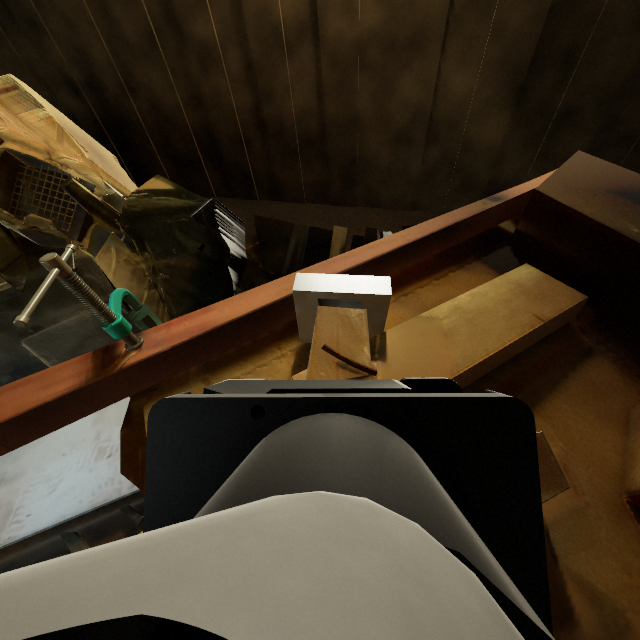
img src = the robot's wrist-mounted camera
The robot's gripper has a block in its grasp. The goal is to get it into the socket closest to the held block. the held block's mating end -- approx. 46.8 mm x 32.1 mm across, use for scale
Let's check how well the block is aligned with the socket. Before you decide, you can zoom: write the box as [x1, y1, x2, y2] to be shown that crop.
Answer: [230, 230, 460, 460]
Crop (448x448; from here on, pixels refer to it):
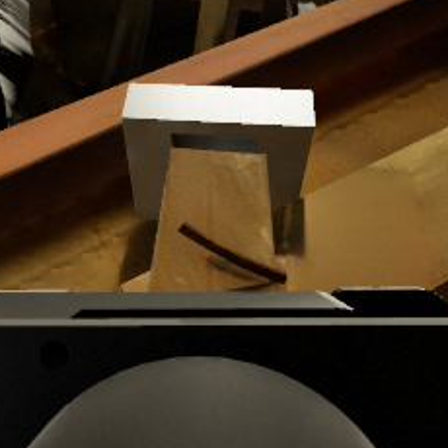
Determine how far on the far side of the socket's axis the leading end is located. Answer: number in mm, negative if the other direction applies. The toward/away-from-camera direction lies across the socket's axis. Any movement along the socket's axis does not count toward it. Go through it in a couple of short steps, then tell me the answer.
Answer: Leading end at (219, 177), socket at (214, 156)
Gap along the axis ≈ 36.8 mm
Pushed straight in, it lands at (223, 122)
Its miss has a component of 34.2 px closer to the camera
Scale that way ≈ 1.3 px/mm
Offset = 34.2 / 1.3 = 26.3 mm
Answer: -26.3
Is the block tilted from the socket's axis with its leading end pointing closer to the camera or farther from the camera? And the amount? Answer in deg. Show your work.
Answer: Leading end at (219, 177)
50 mm back along its center line: (214, 252)
If it were straight, that would be at (213, 270)
The difference has a component of 15.0 px closer to the camera
At about 1.29 px/mm, that's 15.0 / 1.29 = 11.6 mm
Its back end leans asin(11.6 / 50) = 13° that way, so its leading end points farther from the camera
Answer: 13° farther
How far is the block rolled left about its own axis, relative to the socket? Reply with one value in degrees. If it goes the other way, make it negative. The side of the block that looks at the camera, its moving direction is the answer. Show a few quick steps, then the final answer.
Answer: Across its leading end, its midline runs from (171, 173) to (268, 181)
Matched to the socket, that would run from (171, 174) to (268, 180)
So it's rolled about 2° right
Answer: -2
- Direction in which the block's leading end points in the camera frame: [0.11, -0.59, 0.80]
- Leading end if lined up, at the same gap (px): (210, 210)
